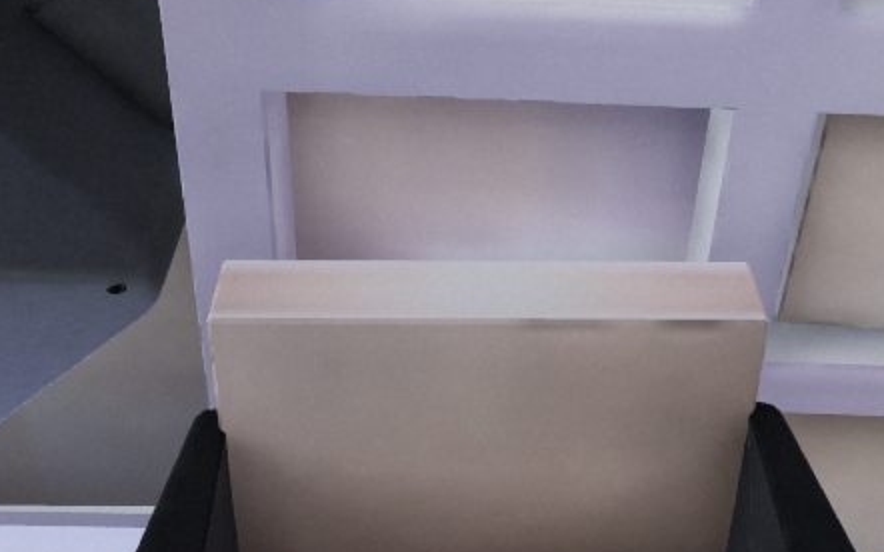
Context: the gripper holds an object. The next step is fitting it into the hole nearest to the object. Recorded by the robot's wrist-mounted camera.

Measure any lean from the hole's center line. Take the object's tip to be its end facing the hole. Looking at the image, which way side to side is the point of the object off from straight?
Left
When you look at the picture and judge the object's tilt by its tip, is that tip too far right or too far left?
The tip is too far left.
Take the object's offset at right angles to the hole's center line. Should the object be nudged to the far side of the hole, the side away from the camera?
Yes
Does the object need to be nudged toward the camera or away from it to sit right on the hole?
Away from it
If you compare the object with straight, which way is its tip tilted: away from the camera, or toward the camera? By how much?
Away from the camera, 4 degrees
